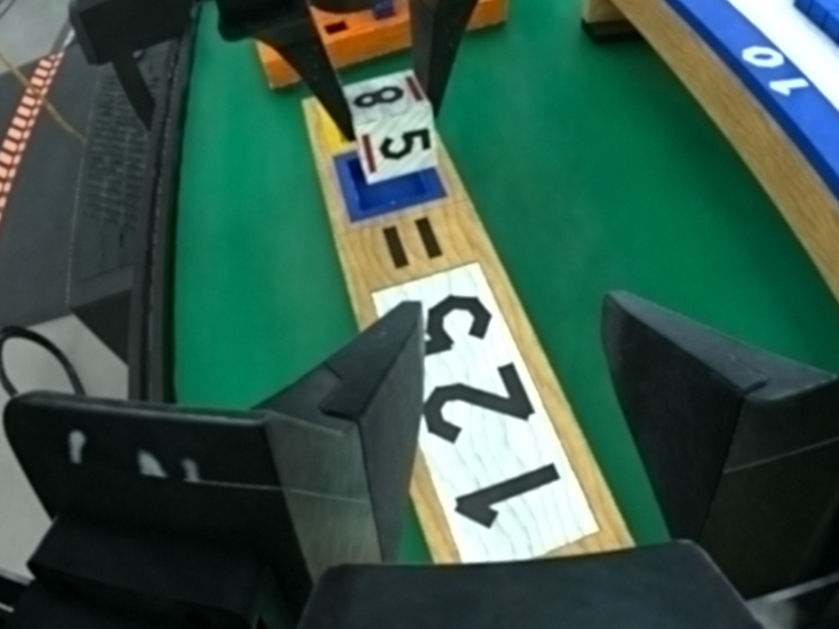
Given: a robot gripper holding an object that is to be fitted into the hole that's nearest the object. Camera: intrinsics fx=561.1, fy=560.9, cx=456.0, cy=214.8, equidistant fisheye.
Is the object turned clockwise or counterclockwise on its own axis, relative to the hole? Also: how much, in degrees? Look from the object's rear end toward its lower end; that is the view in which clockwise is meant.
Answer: clockwise, 1°

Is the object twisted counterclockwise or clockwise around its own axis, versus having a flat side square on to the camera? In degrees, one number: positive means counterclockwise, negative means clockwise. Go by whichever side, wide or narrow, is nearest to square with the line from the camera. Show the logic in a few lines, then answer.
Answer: Across its lower end, its midline runs from [361, 162] to [428, 144]
Square to the camera, that would run from [360, 159] to [429, 147]
So it's rolled about 7° counterclockwise
=> +7

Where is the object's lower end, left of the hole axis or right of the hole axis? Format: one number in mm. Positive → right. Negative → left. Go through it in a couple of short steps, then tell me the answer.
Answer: Lower end at [395, 153], hole at [387, 175]
Gap along the axis ≈ 15.5 mm
Pushed straight in, it lands at [398, 178]
Its miss has a component of 10.8 px right
Scale that way ≈ 2.21 px/mm
Offset = 10.8 / 2.21 = 4.9 mm
=> +4.9

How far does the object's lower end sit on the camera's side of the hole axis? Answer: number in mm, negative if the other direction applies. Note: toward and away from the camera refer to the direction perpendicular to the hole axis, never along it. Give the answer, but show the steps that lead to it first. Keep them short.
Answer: Lower end at [395, 153], hole at [387, 175]
Gap along the axis ≈ 15.5 mm
Pushed straight in, it lands at [398, 178]
Its miss has a component of 4.2 px closer to the camera
Scale that way ≈ 1.59 px/mm
Offset = 4.2 / 1.59 = 2.6 mm
=> +2.6

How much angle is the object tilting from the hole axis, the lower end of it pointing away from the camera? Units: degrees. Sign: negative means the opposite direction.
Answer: -5

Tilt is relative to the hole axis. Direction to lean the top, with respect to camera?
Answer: Toward the camera.
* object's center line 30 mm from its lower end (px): [384, 95]
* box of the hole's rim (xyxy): [345, 143, 431, 210]
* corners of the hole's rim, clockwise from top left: [345, 161], [411, 143], [431, 190], [360, 210]
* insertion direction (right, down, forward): [0.02, 0.64, 0.77]
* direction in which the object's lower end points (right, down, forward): [0.07, 0.70, 0.71]
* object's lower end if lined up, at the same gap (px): [383, 150]
